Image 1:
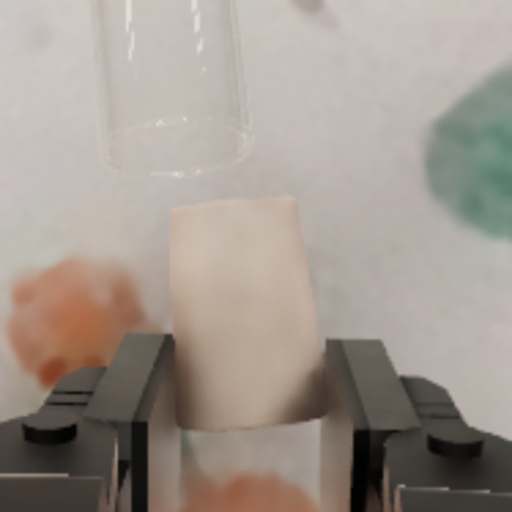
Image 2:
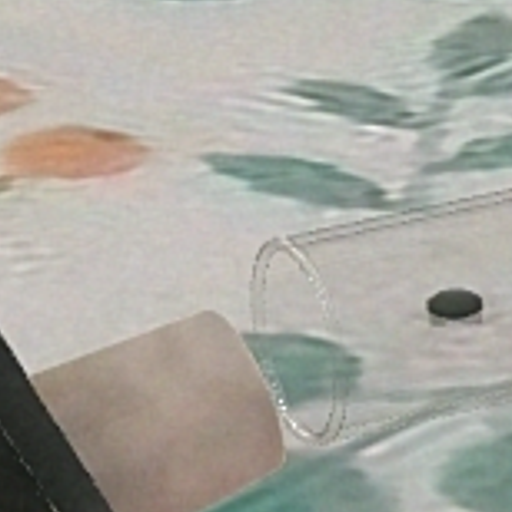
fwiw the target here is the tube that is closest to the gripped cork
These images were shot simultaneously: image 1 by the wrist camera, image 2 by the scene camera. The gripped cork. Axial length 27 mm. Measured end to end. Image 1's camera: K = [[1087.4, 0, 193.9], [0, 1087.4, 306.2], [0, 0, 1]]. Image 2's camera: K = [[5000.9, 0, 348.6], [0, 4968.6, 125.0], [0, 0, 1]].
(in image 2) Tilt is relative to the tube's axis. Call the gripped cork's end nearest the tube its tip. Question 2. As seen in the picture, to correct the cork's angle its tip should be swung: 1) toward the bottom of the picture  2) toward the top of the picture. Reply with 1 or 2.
1
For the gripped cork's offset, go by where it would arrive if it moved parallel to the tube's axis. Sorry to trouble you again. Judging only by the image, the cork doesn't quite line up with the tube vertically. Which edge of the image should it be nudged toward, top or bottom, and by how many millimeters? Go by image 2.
Top, 3.0 mm
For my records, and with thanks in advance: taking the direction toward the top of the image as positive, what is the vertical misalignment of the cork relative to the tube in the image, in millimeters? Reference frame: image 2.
-3.0 mm
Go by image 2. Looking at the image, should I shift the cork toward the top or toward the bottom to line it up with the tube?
Shift it toward the top of the image.
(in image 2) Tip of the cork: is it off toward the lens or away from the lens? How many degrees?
Toward the lens, 6.0°
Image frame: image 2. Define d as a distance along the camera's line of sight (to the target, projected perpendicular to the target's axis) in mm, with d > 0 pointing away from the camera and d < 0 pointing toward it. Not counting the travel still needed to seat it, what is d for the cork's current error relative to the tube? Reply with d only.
-5.5
